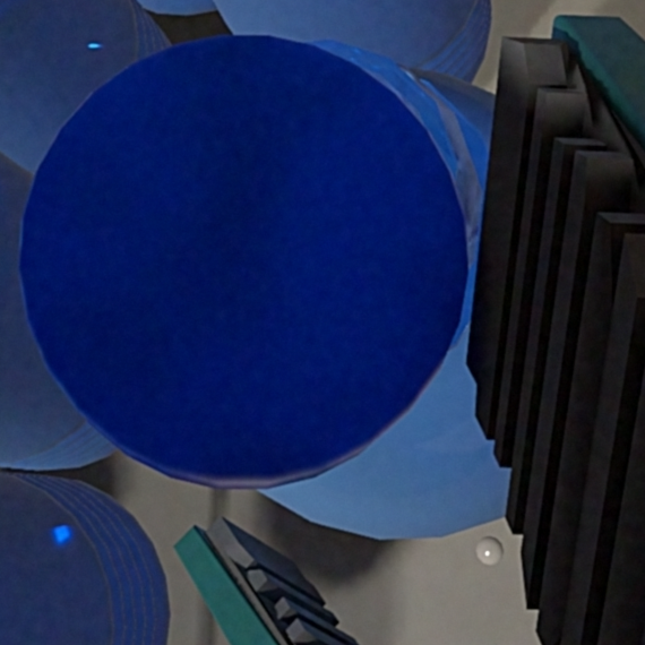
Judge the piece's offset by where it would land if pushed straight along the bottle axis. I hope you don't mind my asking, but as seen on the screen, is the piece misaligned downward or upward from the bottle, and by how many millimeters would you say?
Downward, 10.0 mm
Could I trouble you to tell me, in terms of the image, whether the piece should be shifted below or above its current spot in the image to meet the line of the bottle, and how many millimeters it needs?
Above, 10.0 mm
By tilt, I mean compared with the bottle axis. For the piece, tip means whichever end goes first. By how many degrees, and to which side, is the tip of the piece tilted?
13° to the left
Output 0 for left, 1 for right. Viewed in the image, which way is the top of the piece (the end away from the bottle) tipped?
1
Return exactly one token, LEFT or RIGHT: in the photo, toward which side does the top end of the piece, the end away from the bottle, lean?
RIGHT
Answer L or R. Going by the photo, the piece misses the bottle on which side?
L
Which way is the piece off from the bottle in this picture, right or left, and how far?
Left, 3.0 mm
